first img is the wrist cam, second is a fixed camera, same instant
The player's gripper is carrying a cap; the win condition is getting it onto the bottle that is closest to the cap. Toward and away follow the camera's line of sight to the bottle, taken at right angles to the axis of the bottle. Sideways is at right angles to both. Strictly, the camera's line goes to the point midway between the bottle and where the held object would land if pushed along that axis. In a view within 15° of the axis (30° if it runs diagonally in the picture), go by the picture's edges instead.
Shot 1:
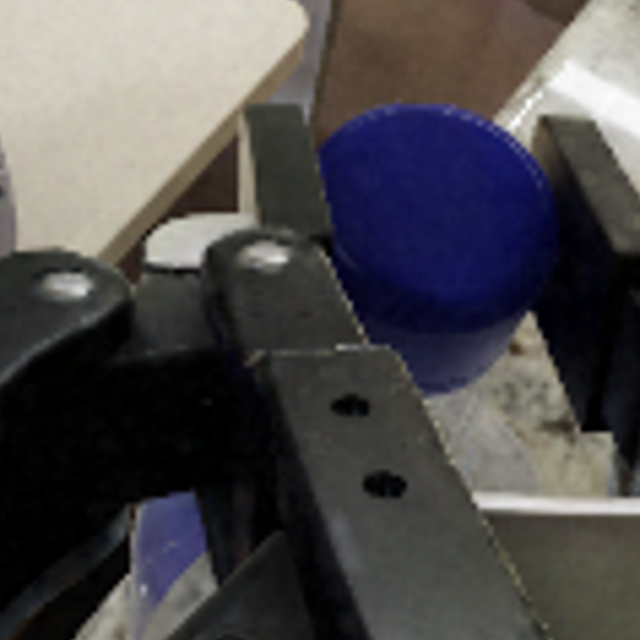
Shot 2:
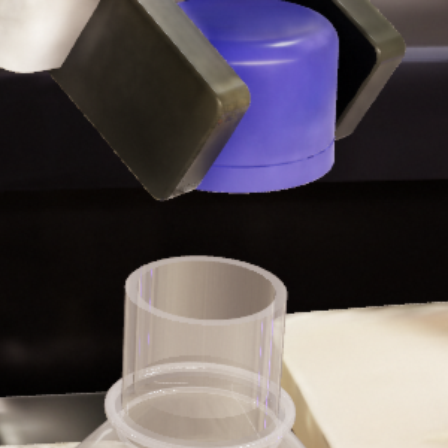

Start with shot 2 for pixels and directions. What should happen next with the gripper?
Tilt the cap's rear end 3° right and 3° closer to the camera, pivoting on its lower end. Shift the cap 3.3 mm left and 1.9 mm closer to the camera. Then slide it straight on.
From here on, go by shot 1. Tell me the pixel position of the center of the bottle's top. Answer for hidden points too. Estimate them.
x=401, y=375
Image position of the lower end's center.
x=401, y=289
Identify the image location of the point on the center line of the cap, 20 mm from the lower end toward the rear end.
x=431, y=209
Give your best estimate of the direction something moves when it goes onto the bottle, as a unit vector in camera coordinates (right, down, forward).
[-0.05, 0.57, 0.82]
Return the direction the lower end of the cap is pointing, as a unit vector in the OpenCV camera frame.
[-0.05, 0.51, 0.86]
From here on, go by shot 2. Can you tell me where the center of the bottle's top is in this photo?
x=206, y=289
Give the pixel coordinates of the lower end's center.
x=235, y=159
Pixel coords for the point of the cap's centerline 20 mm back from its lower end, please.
x=237, y=32
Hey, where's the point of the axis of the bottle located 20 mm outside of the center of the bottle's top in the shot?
x=213, y=170
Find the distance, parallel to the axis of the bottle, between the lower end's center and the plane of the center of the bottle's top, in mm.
21.1 mm
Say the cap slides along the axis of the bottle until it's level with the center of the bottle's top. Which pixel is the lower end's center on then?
x=227, y=285
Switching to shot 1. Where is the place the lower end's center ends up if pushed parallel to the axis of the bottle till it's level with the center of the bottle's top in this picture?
x=375, y=366
